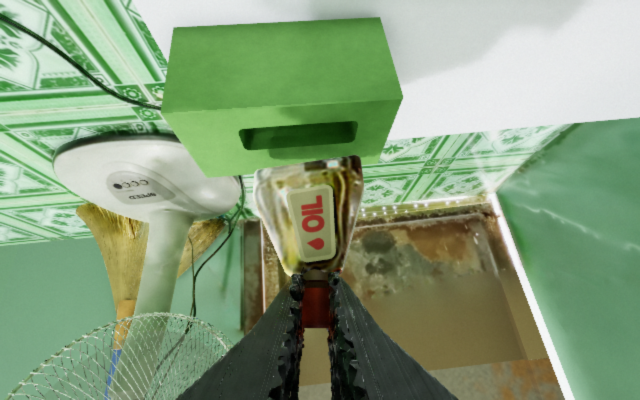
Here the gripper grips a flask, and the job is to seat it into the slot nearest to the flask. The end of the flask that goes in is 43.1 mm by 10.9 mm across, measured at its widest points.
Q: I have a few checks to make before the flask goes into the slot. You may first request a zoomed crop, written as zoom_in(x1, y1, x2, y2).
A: zoom_in(90, 40, 430, 380)
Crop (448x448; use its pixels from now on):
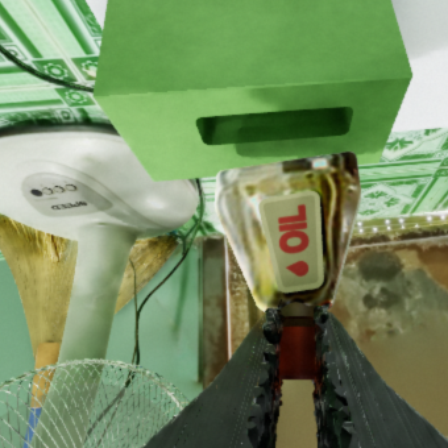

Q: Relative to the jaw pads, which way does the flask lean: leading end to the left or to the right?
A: left

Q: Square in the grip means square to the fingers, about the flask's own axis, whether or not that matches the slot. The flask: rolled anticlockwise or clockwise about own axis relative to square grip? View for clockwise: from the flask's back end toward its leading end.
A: anticlockwise

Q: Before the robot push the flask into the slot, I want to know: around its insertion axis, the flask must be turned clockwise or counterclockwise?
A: Clockwise

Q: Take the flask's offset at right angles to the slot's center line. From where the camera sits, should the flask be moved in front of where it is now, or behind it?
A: in front

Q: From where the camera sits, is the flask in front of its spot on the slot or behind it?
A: behind
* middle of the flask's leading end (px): (286, 167)
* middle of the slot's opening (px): (276, 126)
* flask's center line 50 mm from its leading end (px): (301, 336)
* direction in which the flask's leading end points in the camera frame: [-0.09, -0.91, 0.41]
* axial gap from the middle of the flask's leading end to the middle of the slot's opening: 11.2 mm
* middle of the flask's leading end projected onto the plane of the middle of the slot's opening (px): (283, 137)
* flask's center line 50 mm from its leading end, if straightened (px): (304, 336)
